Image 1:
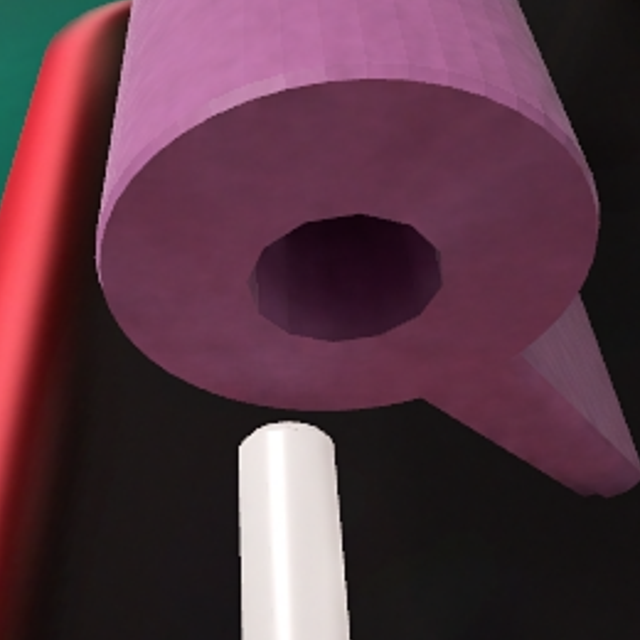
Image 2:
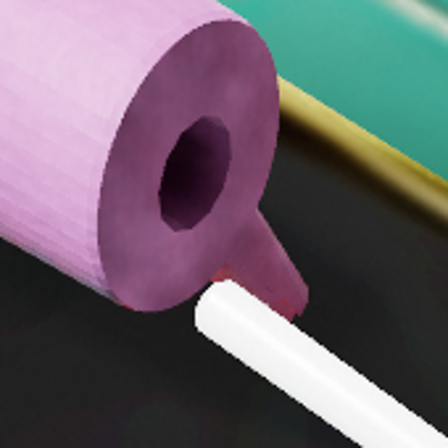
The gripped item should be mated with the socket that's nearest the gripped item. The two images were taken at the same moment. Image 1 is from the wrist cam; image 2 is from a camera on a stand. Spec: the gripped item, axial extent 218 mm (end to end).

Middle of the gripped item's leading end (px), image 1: (285, 434)
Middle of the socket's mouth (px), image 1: (345, 283)
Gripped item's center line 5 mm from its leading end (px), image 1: (291, 536)
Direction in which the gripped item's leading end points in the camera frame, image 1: [-0.04, -0.86, 0.50]
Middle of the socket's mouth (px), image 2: (196, 175)
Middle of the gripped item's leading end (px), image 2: (208, 300)
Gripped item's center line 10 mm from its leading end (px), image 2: (321, 382)
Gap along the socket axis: 3 mm
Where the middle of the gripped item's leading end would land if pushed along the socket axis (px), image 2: (170, 278)
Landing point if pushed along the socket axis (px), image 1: (283, 380)
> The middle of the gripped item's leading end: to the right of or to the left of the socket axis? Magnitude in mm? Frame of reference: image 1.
3 mm left
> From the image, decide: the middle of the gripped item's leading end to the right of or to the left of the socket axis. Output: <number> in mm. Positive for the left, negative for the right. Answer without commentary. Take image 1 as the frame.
3
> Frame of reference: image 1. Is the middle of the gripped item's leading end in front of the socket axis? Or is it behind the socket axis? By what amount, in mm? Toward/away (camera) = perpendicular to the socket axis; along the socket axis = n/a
7 mm behind
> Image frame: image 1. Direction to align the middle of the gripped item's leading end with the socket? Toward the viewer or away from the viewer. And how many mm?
7 mm toward
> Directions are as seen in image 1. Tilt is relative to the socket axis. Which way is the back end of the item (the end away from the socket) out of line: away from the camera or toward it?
Away from the camera
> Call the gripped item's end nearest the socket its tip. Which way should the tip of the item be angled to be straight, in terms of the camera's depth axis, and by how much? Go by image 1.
Away from the camera, 9°
